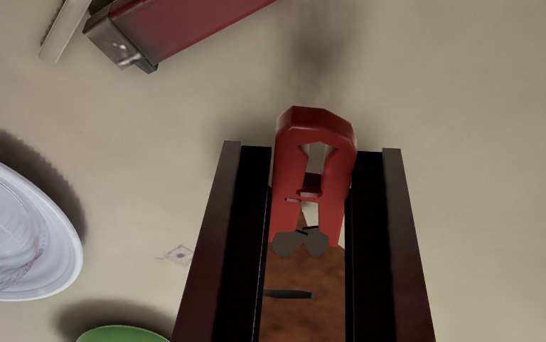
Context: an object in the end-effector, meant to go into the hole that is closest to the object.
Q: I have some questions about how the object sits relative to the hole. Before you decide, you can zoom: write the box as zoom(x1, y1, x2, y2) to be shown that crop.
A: zoom(190, 70, 440, 320)
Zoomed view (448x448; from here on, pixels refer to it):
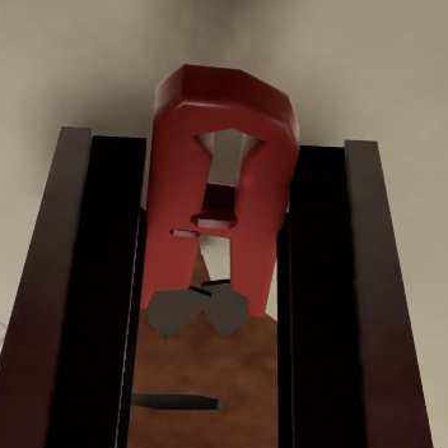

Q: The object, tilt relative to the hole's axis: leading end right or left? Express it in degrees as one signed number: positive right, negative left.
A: 0

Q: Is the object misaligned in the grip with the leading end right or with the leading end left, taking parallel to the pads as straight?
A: Left

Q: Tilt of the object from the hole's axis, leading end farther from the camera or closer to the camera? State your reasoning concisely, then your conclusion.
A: If it were straight, the object would be seen about 35° from end-on
It's seen about 16° from end-on
Its rear end leans 35 - 16 = 19° closer to the camera, so its leading end points farther from the camera
Final answer: Farther

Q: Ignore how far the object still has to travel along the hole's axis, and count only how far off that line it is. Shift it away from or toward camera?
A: Toward

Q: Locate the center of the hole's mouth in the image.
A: (174, 402)

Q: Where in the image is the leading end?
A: (193, 338)

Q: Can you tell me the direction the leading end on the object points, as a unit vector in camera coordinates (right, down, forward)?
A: [-0.01, 0.42, 0.91]

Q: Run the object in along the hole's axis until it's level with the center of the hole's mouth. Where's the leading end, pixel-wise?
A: (185, 382)

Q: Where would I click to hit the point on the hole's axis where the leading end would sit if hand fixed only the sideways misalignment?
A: (181, 358)
